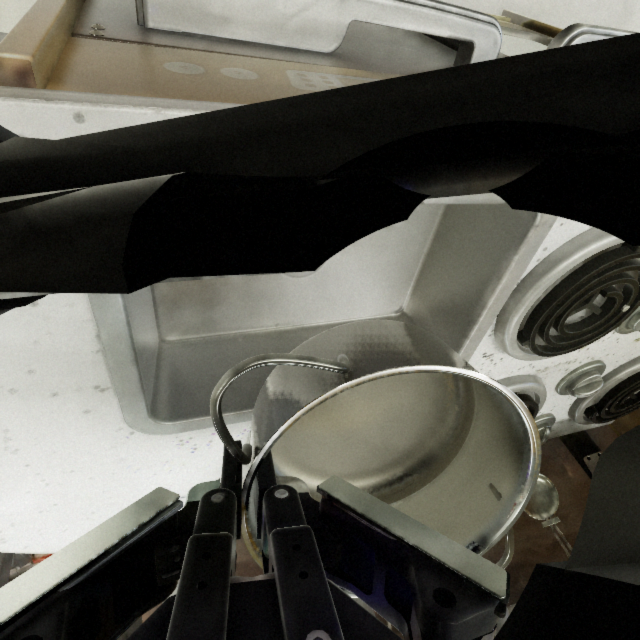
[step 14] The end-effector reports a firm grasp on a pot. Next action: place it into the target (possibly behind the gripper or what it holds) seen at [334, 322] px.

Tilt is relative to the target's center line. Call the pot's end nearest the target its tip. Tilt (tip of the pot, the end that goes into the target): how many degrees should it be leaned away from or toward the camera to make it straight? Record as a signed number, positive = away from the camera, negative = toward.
-23°

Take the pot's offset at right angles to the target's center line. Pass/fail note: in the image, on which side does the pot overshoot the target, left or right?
Left

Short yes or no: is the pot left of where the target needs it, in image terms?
Yes

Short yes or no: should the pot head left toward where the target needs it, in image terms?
No

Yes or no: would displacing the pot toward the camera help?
Yes
